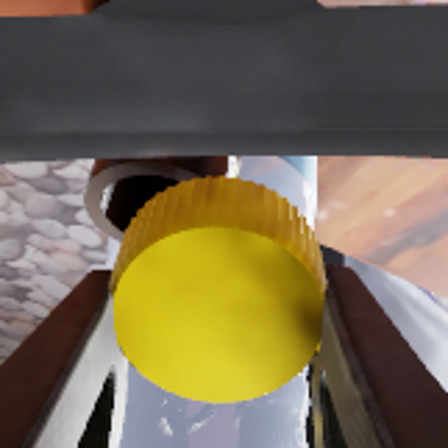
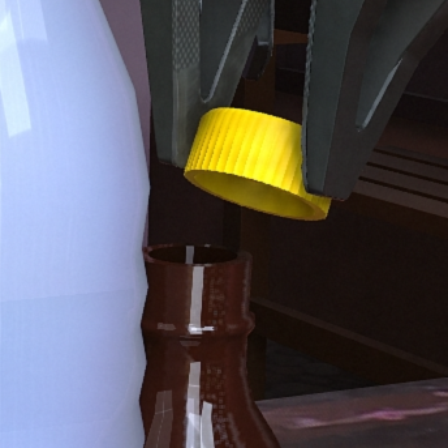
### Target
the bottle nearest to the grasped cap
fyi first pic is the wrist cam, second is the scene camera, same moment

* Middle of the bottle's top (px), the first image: (155, 211)
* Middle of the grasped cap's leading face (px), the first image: (219, 268)
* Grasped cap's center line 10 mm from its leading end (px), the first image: (217, 304)
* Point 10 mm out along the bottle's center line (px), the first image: (146, 259)
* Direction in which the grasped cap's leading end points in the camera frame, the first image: [0.09, -0.46, 0.89]
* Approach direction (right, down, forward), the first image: [0.14, -0.79, 0.59]
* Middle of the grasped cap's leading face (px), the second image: (254, 195)
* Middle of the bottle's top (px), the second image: (192, 254)
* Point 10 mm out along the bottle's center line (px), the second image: (194, 208)
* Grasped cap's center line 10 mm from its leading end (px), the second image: (268, 150)
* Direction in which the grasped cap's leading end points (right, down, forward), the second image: [-0.30, 0.94, -0.13]
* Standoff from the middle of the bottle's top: 13.5 mm
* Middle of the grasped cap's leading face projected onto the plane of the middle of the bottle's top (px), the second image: (252, 258)
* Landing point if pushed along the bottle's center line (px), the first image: (227, 201)

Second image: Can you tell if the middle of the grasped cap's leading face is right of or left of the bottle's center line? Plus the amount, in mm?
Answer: 12.7 mm right

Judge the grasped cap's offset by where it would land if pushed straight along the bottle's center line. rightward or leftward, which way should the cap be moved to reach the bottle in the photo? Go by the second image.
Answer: leftward

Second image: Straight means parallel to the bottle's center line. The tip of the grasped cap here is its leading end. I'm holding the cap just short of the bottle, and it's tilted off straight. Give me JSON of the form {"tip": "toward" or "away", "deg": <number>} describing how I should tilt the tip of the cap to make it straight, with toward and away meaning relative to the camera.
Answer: {"tip": "away", "deg": 21}

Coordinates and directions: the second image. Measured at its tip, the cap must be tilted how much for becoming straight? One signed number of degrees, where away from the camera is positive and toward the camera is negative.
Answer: +21°

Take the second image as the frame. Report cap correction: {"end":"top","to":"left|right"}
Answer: {"end":"top","to":"left"}

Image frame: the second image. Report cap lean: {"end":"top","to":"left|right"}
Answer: {"end":"top","to":"right"}

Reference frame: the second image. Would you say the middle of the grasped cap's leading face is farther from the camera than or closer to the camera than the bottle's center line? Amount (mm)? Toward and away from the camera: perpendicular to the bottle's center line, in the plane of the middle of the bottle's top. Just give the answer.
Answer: 2.1 mm closer

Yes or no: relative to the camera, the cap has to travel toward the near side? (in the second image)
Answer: No

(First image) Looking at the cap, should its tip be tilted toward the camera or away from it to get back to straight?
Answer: toward

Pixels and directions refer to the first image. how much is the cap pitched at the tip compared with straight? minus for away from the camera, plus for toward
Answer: -26°
